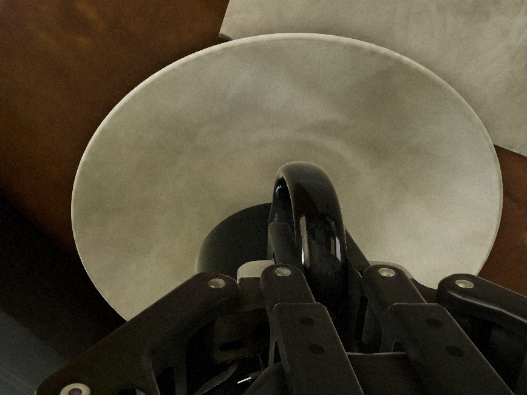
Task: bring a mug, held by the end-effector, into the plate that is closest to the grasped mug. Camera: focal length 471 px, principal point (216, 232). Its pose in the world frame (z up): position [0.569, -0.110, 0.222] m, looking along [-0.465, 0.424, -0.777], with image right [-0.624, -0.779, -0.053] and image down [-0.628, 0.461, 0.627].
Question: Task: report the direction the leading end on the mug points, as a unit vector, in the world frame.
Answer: [0.02, 0.06, -1.00]
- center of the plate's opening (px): (276, 248)
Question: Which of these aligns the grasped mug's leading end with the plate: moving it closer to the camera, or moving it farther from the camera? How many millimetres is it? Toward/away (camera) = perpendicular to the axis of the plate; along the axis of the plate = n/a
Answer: closer, 0.7 mm
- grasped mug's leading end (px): (275, 266)
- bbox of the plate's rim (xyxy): [76, 42, 493, 368]
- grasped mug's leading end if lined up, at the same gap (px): (277, 265)
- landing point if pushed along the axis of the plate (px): (274, 250)
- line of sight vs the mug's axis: 42°
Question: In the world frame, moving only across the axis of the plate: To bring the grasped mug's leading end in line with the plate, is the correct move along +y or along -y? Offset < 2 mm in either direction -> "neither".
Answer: neither
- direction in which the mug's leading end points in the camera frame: [0.00, -0.61, 0.79]
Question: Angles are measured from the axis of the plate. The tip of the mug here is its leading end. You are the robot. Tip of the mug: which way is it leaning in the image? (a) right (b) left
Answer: b
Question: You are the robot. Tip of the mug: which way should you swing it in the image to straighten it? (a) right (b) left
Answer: a
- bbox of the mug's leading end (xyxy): [195, 200, 357, 320]
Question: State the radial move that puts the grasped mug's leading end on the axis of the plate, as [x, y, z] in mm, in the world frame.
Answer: [0.3, -1.0, 0.0]
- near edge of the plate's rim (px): (262, 43)
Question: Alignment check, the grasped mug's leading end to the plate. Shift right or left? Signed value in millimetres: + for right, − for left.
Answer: 0.7
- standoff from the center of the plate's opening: 13.1 mm
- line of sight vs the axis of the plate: 41°
